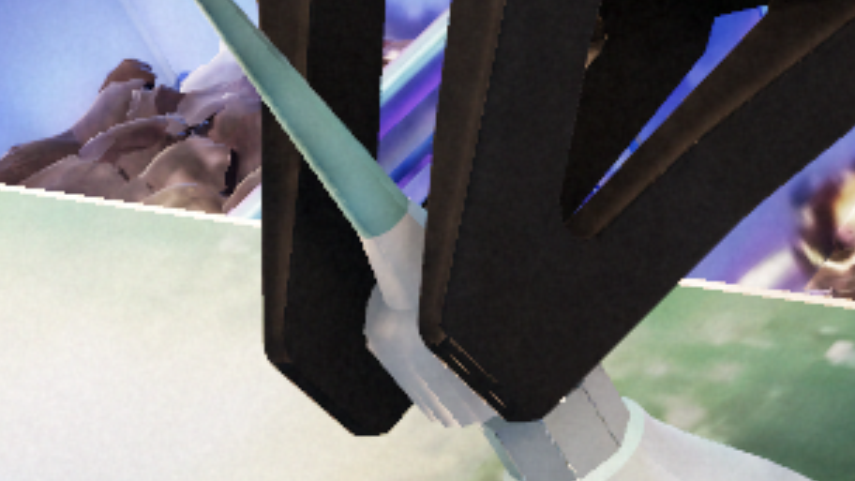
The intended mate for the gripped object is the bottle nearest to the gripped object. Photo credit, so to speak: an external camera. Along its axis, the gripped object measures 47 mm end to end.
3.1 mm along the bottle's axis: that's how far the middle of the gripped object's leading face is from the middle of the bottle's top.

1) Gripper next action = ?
Swing the gripped object's tail end 5° to the right and 4° away from the viewer, pivoting on its lower end. Shift the gripped object 2 mm to the right and 1 mm toward the viewer. Then guide it straight on.
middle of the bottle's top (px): (531, 381)
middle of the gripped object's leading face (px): (497, 360)
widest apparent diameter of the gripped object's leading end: 183 px
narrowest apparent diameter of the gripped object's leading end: 99 px
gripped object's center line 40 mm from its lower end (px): (236, 30)
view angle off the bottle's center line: 60°
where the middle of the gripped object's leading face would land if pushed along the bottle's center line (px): (513, 385)
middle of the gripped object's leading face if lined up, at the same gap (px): (515, 355)
